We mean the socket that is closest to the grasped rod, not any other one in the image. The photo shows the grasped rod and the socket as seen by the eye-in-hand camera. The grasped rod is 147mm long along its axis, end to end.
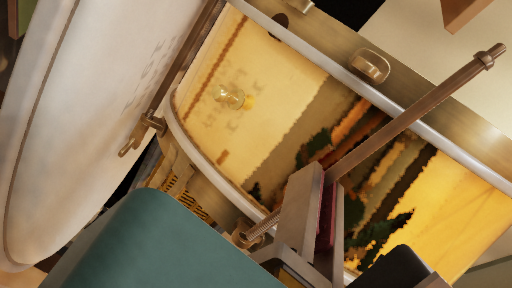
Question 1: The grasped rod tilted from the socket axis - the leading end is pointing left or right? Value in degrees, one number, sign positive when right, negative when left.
-14.9
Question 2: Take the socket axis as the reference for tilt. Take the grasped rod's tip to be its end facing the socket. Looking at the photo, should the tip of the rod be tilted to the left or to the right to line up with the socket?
To the right.
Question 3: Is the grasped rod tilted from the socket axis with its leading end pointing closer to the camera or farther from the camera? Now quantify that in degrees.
farther, 2.6 degrees
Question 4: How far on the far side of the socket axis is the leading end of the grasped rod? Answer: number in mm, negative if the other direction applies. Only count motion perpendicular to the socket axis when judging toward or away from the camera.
-9.7
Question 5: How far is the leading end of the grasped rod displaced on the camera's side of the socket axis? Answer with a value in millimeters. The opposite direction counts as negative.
9.7
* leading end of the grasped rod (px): [248, 237]
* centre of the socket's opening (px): [244, 236]
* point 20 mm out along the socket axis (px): [263, 209]
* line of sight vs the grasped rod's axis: 61.0 degrees
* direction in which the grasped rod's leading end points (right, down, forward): [-0.72, 0.62, 0.33]
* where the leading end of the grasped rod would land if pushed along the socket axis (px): [242, 245]
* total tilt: 15.1 degrees
